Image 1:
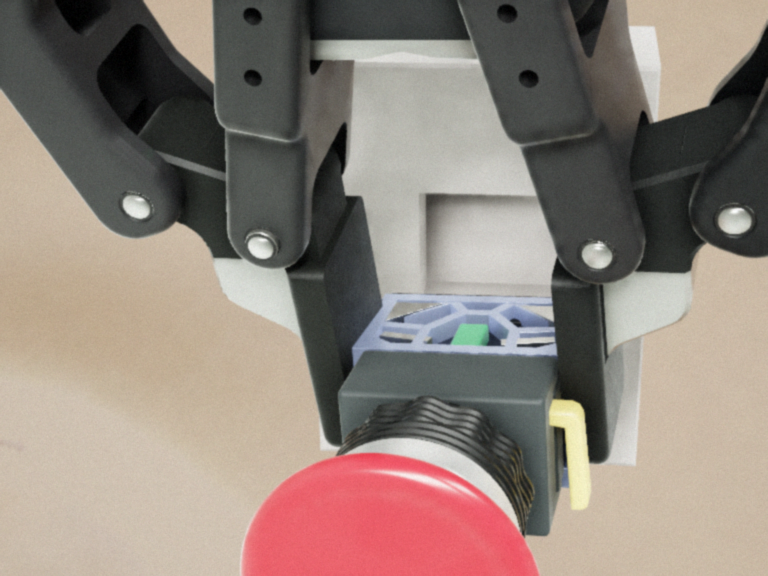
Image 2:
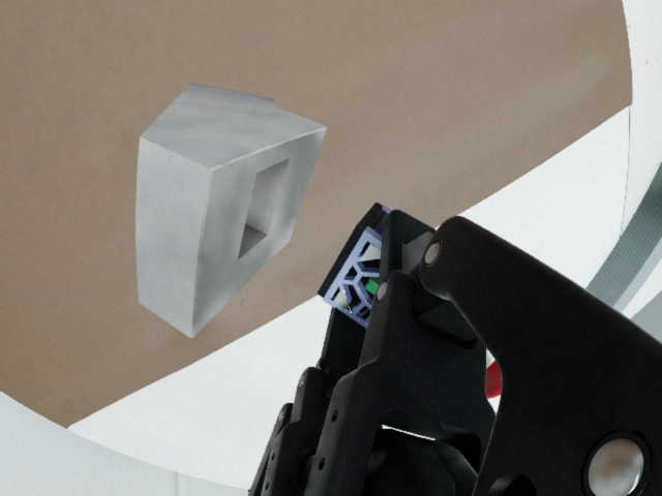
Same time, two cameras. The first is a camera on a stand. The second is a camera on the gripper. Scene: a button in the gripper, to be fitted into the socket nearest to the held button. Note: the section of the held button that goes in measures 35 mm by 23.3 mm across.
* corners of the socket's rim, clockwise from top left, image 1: [418, 192], [608, 197], [603, 313], [420, 306]
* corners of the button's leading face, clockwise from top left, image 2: [376, 200], [338, 265], [315, 294], [356, 223]
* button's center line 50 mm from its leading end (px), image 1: [430, 496]
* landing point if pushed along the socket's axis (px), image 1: [501, 269]
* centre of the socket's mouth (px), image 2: [263, 208]
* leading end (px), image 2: [346, 247]
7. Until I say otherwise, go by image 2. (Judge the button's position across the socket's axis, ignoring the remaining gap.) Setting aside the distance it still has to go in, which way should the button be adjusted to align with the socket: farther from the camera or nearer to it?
Nearer
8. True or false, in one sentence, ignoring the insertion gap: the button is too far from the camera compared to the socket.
True, it is too far from the camera.
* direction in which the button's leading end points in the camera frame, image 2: [-0.83, -0.55, 0.11]
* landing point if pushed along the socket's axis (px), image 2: [266, 209]
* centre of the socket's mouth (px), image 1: [512, 253]
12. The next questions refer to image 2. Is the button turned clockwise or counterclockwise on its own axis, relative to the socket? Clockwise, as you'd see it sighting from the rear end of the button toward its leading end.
counterclockwise
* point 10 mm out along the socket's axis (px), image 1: [509, 275]
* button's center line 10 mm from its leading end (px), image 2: [368, 262]
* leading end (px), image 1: [491, 351]
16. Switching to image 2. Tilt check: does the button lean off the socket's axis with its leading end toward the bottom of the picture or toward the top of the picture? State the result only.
up
